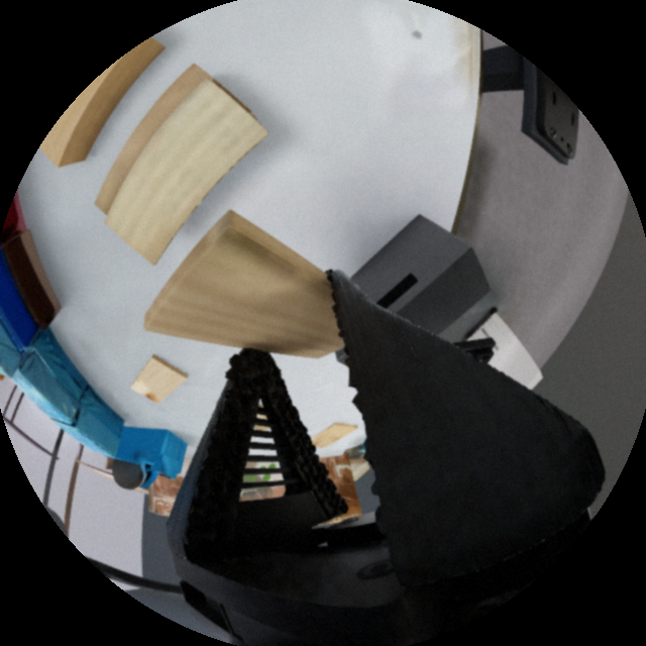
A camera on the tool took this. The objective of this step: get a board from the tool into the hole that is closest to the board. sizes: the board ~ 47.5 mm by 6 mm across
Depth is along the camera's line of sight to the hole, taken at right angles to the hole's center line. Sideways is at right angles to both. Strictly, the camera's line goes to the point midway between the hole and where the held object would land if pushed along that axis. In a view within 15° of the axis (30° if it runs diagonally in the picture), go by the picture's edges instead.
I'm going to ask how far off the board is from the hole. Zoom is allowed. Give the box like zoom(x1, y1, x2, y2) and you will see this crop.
zoom(70, 130, 440, 500)
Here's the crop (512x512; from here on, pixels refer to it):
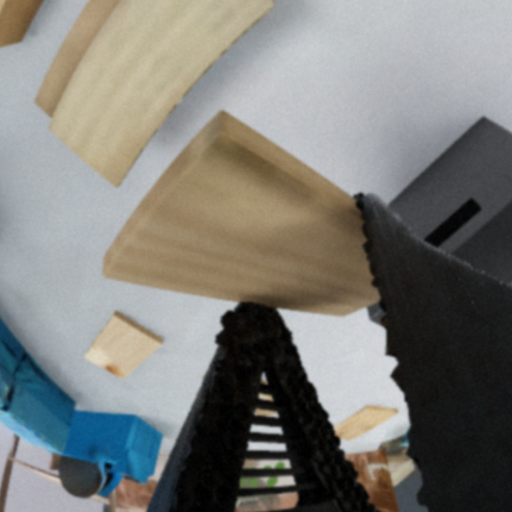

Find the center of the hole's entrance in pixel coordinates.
(432, 241)

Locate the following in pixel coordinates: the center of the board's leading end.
(387, 290)

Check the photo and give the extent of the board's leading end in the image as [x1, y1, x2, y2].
[339, 259, 442, 317]

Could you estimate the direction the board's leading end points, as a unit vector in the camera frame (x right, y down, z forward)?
[0.52, 0.20, 0.83]

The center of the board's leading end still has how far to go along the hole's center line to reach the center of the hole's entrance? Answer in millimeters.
9.5 mm

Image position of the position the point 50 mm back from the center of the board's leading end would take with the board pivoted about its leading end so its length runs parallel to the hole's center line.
(285, 227)

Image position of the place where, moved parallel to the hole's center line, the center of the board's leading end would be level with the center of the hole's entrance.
(402, 299)

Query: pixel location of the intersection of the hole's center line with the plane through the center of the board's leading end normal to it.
(419, 230)

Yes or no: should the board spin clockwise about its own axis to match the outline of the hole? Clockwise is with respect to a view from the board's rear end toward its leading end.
No

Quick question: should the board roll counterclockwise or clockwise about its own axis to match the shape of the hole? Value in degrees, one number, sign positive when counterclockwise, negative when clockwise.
11

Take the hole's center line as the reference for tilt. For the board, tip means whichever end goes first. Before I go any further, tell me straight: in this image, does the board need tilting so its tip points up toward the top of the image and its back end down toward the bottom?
No

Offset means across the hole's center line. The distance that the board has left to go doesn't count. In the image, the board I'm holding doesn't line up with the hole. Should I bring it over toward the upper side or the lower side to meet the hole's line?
upper

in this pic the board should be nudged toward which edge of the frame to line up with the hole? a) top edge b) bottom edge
a

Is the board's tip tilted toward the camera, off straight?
No.

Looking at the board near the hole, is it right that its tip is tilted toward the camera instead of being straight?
No

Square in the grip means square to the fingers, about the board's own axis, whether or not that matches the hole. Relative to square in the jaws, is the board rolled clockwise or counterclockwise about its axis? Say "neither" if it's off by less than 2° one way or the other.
Clockwise

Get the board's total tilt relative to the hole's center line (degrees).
26°
